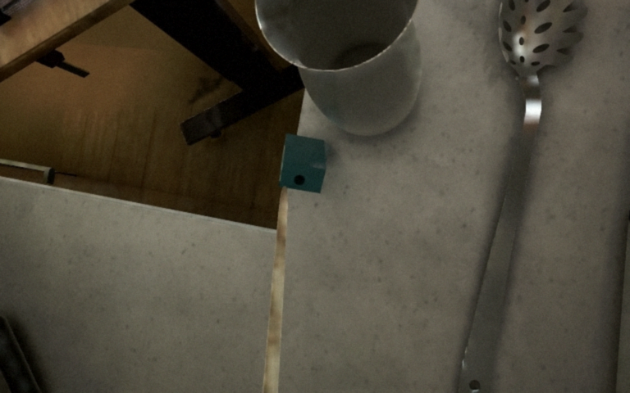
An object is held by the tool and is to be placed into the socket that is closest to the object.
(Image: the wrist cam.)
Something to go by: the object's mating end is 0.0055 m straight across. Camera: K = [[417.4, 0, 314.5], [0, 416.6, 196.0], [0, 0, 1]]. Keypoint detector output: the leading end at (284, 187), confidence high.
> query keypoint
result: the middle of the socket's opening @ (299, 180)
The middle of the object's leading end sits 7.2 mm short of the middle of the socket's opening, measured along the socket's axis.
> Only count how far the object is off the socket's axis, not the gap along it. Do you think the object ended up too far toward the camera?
No
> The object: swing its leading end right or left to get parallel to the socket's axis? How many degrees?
1° right
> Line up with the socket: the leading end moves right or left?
Right
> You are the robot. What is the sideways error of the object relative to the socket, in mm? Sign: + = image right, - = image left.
-9.8 mm
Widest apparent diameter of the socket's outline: 11 px
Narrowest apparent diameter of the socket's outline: 10 px
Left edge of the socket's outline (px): (293, 179)
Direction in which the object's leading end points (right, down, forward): [-0.02, -0.54, 0.84]
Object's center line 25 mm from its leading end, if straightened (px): (282, 207)
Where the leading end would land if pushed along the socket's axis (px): (285, 181)
